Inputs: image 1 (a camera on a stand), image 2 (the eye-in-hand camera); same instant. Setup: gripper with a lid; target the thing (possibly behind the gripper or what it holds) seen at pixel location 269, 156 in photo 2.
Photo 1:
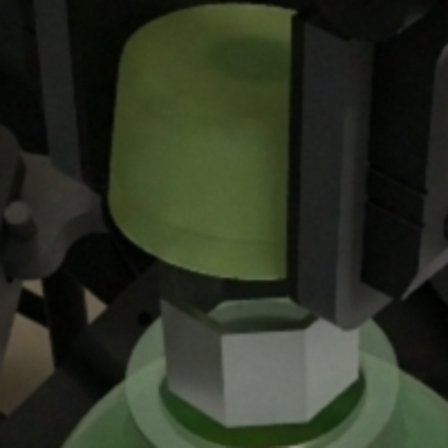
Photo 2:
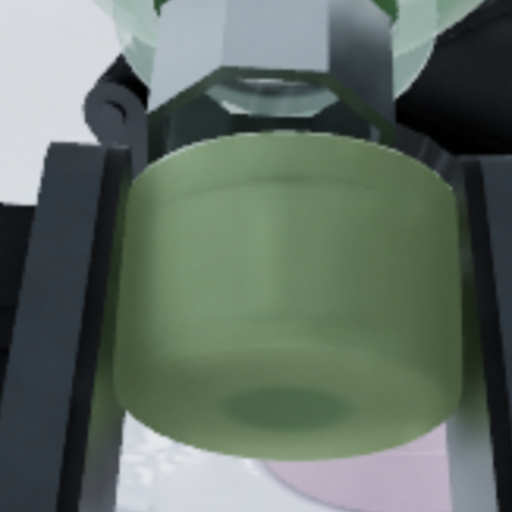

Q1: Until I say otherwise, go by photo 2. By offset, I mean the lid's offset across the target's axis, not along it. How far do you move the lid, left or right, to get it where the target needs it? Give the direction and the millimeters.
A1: 2.2 mm left
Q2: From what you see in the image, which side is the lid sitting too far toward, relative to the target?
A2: The right
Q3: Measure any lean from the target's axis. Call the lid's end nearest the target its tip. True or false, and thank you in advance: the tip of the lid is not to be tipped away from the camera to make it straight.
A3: False
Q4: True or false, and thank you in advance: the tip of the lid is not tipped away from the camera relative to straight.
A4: True
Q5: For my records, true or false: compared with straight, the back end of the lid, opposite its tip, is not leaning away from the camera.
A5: False
